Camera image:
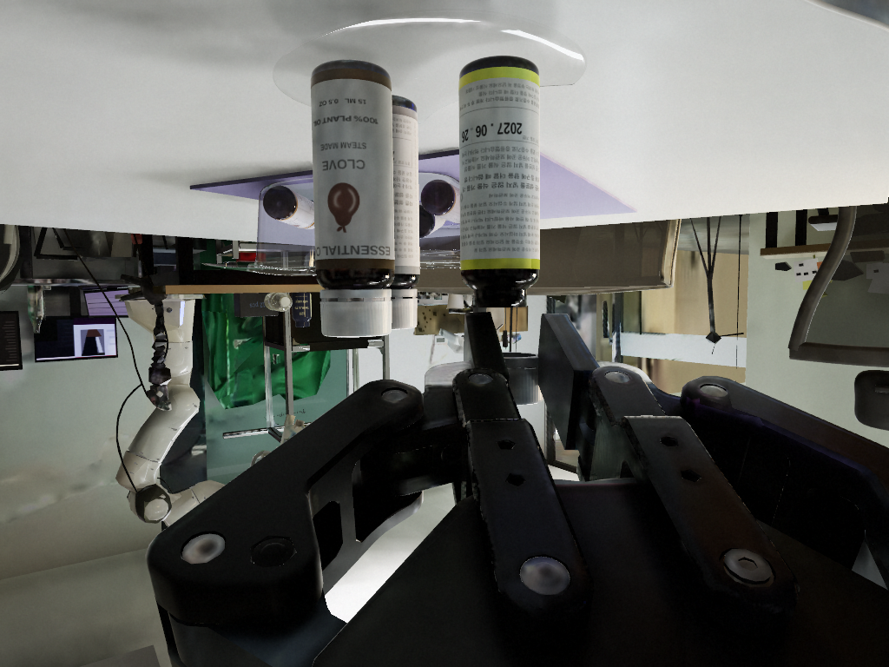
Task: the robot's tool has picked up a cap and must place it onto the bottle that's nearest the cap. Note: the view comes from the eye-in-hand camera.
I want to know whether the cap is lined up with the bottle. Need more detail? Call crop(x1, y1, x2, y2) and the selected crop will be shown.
crop(460, 280, 580, 400)
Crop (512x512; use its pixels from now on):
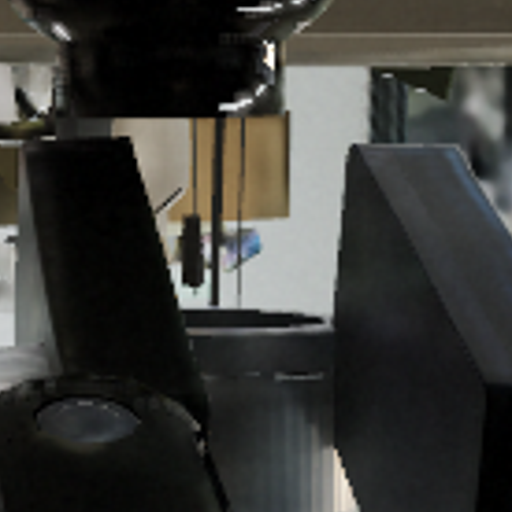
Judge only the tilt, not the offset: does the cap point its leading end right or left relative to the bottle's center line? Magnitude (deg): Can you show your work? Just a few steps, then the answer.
Leading end at (209, 318)
10 mm back along its center line: (208, 457)
If it were straight, that would be at (210, 456)
The difference has a component of 1.9 px left
At about 14.1 px/mm, that's 1.9 / 14.1 = 0.1 mm
Its rear end leans asin(0.1 / 10) = 1° that way, so its leading end points right
So: right, 1°
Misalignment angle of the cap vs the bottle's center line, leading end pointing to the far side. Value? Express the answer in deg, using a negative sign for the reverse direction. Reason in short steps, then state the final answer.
Leading end at (209, 318)
10 mm back along its center line: (208, 457)
If it were straight, that would be at (210, 456)
The difference has a component of 0.6 px to the near side
At about 2.29 px/mm, that's 0.6 / 2.29 = 0.3 mm
Its rear end leans asin(0.3 / 10) = 2° that way, so its leading end points to the far side
So: 2
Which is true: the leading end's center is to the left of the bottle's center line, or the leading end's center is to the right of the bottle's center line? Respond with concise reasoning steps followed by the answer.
Leading end at (209, 318), bottle at (170, 115)
Gap along the axis ≈ 14.6 mm
Pushed straight on, it lands at (209, 115)
Its miss has a component of 38.7 px right
Scale that way ≈ 14.21 px/mm
Offset = 38.7 / 14.21 = 2.7 mm
So: right
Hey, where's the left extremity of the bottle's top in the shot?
(56, 116)
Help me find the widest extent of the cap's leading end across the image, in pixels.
303 px
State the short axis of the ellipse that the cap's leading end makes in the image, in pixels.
25 px
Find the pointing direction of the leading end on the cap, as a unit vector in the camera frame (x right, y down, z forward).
[0.01, -1.00, -0.05]
